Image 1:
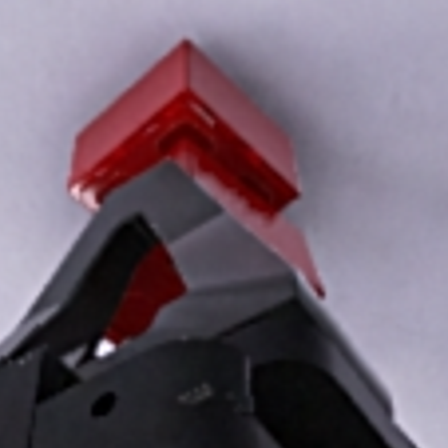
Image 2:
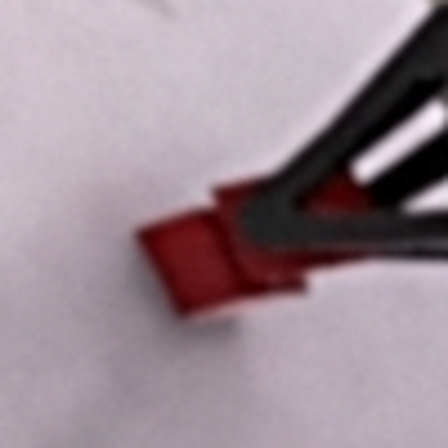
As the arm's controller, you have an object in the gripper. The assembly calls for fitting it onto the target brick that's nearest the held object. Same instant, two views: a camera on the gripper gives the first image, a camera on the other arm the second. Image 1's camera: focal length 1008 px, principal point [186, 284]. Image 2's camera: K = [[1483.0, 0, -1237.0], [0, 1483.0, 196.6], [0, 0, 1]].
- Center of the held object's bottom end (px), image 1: [187, 244]
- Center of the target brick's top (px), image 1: [184, 199]
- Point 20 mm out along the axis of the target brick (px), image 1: [184, 267]
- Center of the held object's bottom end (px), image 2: [260, 230]
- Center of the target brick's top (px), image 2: [261, 247]
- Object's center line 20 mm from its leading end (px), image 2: [340, 212]
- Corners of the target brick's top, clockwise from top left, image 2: [208, 207], [265, 203], [314, 287], [256, 293]
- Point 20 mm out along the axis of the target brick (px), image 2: [338, 223]
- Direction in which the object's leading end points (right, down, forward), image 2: [-0.27, 0.29, 0.92]
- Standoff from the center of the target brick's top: 4.6 mm
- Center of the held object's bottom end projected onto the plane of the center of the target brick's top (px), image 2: [243, 236]
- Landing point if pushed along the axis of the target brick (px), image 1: [187, 229]

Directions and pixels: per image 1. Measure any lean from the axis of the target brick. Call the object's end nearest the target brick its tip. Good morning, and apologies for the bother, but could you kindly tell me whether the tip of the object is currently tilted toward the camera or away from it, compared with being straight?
Away

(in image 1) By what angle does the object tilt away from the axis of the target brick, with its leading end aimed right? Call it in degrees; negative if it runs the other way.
-6

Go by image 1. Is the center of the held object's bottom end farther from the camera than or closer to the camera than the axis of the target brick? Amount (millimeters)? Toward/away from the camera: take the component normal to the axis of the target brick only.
Farther, 6.7 mm

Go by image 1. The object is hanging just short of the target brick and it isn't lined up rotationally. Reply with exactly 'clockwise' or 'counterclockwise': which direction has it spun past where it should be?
counterclockwise

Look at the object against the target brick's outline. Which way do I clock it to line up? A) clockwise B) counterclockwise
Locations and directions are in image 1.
A

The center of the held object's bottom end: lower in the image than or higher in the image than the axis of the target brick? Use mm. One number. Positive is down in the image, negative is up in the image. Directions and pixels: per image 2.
-4.8

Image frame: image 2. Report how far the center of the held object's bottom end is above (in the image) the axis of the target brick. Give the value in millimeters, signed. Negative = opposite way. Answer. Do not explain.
+4.8
